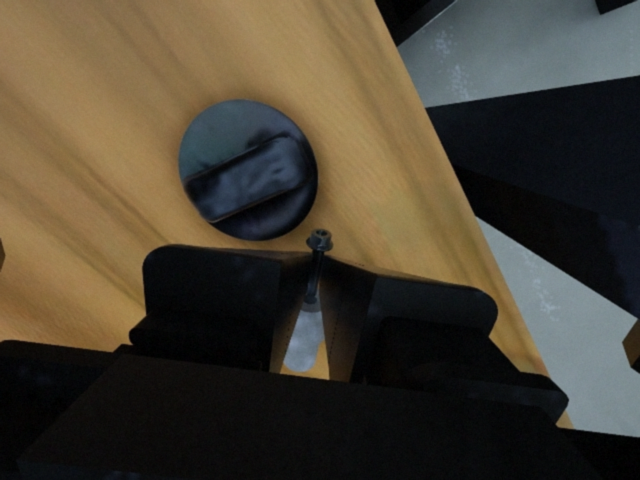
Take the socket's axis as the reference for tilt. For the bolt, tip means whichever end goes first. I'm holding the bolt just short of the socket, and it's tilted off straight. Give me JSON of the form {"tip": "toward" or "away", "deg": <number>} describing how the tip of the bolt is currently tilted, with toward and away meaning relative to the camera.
{"tip": "away", "deg": 3}
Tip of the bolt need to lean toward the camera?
Yes
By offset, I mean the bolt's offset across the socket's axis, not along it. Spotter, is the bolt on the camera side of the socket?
No
